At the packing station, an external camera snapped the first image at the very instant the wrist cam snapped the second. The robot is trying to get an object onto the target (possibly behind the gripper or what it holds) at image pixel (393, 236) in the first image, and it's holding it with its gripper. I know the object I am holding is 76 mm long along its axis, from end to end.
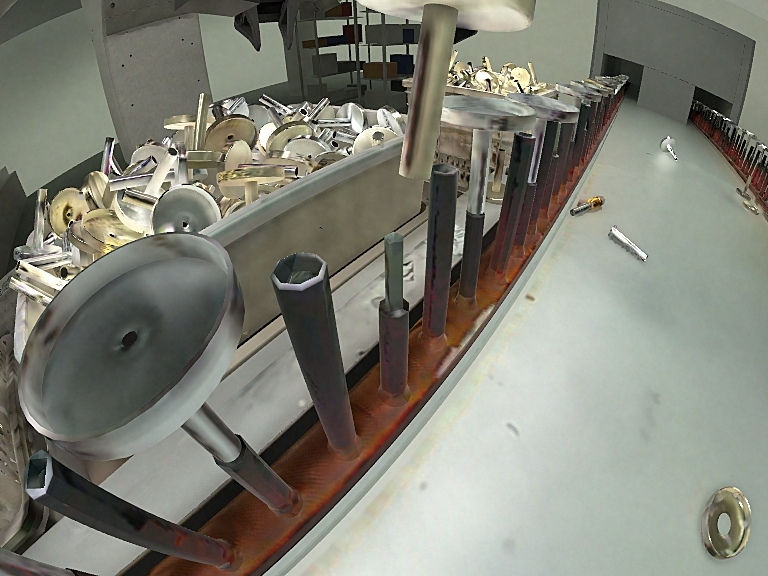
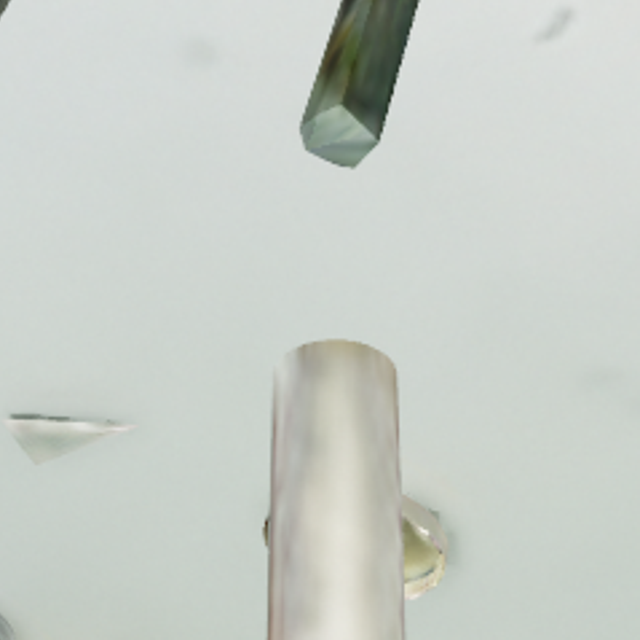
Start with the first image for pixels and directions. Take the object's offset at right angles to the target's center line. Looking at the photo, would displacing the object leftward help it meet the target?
Yes

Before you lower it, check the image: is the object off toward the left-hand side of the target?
No

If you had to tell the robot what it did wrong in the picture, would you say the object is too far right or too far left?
I'd say it's too far right.

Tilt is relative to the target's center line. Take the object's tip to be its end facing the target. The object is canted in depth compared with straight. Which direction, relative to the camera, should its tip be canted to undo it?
Away from the camera

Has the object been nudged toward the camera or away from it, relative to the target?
Away from it

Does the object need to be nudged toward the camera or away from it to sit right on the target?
Toward it

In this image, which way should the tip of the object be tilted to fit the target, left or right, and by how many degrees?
Right, 8 degrees

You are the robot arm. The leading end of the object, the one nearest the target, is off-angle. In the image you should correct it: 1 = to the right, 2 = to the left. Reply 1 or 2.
1

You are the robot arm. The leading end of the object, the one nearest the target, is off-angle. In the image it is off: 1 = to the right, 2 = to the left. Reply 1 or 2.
2
